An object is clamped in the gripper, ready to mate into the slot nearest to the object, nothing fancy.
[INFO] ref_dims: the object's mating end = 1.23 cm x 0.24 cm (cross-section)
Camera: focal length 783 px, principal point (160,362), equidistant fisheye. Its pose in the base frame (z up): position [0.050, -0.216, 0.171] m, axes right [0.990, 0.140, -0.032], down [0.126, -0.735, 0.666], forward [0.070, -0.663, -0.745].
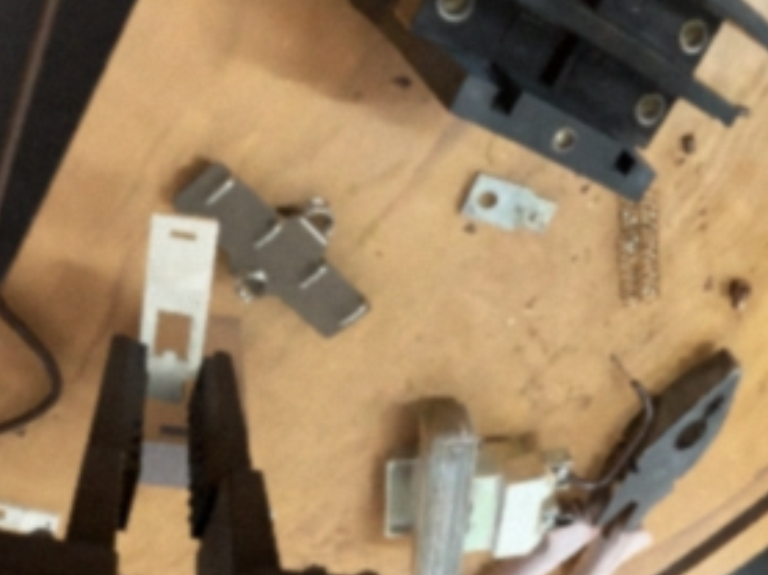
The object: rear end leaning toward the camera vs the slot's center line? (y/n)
No
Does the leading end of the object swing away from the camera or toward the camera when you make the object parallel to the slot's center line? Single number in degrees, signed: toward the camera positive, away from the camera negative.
-14
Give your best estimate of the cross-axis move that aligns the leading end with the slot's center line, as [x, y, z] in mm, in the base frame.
[7.4, 0.2, -10.0]
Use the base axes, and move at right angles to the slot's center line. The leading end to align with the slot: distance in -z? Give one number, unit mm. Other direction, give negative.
+10.0
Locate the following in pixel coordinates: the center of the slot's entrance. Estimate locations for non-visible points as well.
(187,432)
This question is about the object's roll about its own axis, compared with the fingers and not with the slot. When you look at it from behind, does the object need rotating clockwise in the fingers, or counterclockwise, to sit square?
counterclockwise
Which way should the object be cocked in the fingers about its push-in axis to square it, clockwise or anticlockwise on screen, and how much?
anticlockwise, 13°
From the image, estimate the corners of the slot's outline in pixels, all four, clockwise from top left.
(160,424), (215,430), (215,439), (160,434)
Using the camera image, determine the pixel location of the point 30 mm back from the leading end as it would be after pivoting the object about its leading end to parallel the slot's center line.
(183,282)
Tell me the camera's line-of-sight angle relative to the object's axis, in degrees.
60 degrees
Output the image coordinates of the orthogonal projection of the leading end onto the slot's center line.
(200,370)
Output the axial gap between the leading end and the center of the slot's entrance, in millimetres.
19.8 mm
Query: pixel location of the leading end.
(164,399)
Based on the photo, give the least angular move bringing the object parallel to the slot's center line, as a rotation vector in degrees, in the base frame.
[15, 0, -1]
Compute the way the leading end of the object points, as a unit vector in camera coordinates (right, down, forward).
[-0.09, 0.88, 0.46]
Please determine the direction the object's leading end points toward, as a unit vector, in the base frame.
[0.05, -0.97, 0.25]
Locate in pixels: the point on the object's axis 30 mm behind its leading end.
(180,262)
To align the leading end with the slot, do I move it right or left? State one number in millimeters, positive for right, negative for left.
+6.2
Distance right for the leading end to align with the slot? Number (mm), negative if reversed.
+6.2
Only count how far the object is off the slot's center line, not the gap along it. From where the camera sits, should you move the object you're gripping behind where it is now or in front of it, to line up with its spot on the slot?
Behind
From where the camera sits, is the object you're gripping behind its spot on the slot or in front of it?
In front
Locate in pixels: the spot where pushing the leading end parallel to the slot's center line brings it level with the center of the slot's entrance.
(155,461)
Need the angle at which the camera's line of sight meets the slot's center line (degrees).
44 degrees
